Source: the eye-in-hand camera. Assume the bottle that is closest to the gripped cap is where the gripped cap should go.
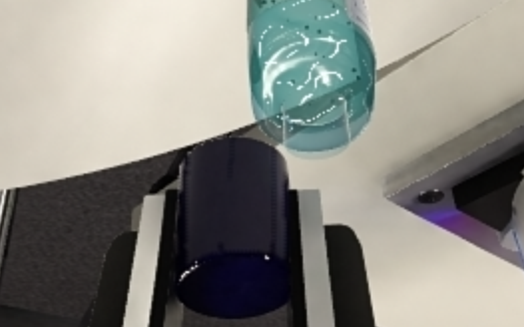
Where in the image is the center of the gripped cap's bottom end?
[233, 171]

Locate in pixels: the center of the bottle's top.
[312, 106]

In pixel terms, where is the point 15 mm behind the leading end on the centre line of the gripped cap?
[235, 234]

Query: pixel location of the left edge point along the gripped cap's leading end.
[179, 175]

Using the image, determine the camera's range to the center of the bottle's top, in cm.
18.0 cm

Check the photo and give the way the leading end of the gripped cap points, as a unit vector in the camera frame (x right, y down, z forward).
[-0.06, -0.65, 0.76]

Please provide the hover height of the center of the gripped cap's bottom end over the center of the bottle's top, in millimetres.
22

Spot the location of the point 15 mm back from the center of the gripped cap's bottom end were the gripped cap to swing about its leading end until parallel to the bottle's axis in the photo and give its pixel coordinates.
[234, 238]

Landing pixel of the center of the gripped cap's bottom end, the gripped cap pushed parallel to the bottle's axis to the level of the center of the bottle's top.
[233, 86]

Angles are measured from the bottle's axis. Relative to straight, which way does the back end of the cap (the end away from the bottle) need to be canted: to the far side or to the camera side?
Far side

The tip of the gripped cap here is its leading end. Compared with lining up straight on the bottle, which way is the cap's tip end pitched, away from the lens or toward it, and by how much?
Away from the lens, 6°

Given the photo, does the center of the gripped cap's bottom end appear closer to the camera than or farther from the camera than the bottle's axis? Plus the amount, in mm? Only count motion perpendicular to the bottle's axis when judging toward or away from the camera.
9 mm closer

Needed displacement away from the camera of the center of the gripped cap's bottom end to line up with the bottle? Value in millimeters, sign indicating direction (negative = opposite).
+9

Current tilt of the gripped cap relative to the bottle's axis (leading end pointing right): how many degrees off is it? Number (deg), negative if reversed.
-1
